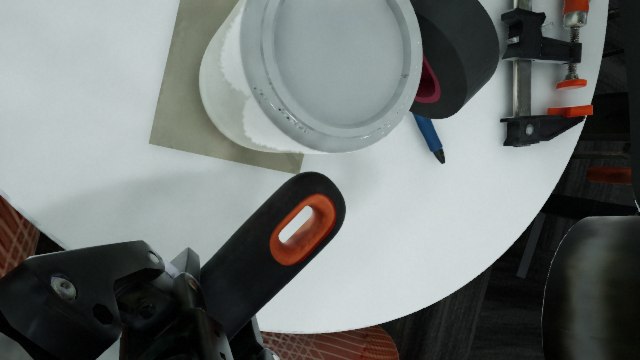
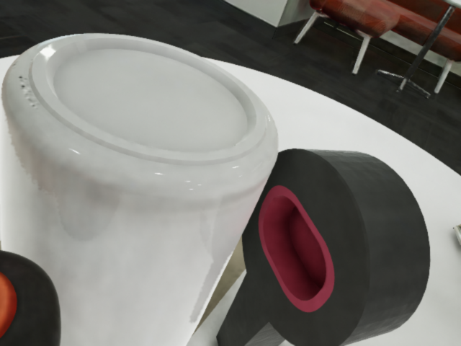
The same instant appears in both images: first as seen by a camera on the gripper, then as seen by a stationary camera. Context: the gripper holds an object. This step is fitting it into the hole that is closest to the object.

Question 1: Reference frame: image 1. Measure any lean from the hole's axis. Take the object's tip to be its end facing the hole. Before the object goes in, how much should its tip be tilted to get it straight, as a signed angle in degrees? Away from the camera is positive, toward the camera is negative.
+4.1°
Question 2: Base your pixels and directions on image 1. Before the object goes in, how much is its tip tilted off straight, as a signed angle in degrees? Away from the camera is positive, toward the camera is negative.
-4.1°
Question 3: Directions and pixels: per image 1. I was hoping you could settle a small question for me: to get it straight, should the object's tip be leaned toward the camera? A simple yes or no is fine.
No
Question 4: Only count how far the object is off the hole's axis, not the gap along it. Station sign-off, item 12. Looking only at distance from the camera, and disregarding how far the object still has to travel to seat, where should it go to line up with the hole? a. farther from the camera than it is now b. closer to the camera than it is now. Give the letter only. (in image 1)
a
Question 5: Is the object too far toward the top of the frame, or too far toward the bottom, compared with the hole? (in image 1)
Too far toward the bottom
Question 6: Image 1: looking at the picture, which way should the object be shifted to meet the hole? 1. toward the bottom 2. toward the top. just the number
2
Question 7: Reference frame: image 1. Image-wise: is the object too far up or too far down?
Too far down
